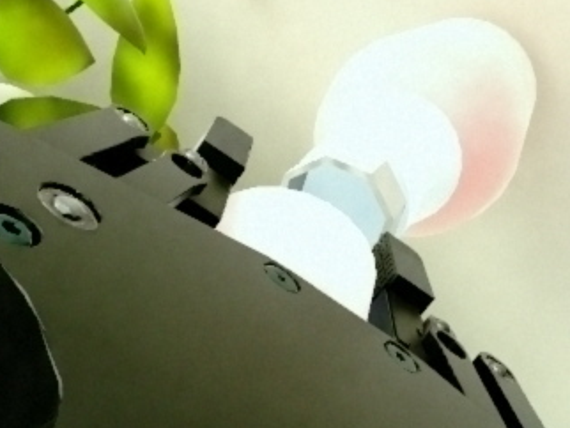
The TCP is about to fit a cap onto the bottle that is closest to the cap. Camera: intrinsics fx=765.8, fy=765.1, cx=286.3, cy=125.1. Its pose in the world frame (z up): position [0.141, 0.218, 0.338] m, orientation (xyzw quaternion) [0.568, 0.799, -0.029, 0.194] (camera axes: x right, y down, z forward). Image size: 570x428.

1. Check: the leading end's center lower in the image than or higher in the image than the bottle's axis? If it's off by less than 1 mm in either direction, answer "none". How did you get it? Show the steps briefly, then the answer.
Leading end at (284, 262), bottle at (330, 218)
Gap along the axis ≈ 25.3 mm
Pushed straight on, it lands at (329, 217)
Its miss has a component of 0.3 px toward the top of the picture
Scale that way ≈ 4.96 px/mm
Offset = 0.3 / 4.96 = 0.1 mm
So: none
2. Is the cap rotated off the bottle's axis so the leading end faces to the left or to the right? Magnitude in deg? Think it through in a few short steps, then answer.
Leading end at (284, 262)
10 mm back along its center line: (268, 305)
If it were straight, that would be at (261, 284)
The difference has a component of 5.2 px to the right
At about 6.21 px/mm, that's 5.2 / 6.21 = 0.8 mm
Its rear end leans asin(0.8 / 10) = 5° that way, so its leading end points to the left
So: Left, 5°
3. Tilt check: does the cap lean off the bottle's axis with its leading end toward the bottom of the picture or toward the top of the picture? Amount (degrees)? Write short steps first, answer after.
Leading end at (284, 262)
10 mm back along its center line: (268, 305)
If it were straight, that would be at (261, 284)
The difference has a component of 21.6 px toward the bottom of the picture
At about 6.21 px/mm, that's 21.6 / 6.21 = 3.5 mm
Its rear end leans asin(3.5 / 10) = 20° that way, so its leading end points toward the top of the picture
So: Up, 20°
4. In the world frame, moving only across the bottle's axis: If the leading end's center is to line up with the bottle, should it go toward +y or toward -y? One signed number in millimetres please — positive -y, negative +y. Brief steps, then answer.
Move to the right ≈ 0.1 mm, along [-0.30, 0.95, 0.00]
Move toward the bottom of the picture ≈ 0.1 mm, along [0.95, 0.30, 0.00]
y: 0.1 × 0.95 + 0.1 × 0.3 = 0.1 mm
So: -0.1
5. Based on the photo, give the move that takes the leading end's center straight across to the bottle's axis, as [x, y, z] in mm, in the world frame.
[0.0, 0.1, 0.0]
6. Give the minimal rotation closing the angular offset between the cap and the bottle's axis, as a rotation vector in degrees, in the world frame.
[11, -18, 0]
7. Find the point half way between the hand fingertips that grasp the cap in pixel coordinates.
(290, 231)
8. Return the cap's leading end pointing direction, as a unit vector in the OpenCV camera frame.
[0.24, -0.51, 0.83]
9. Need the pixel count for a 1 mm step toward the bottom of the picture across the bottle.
5.0
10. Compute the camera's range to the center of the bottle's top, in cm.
14.9 cm
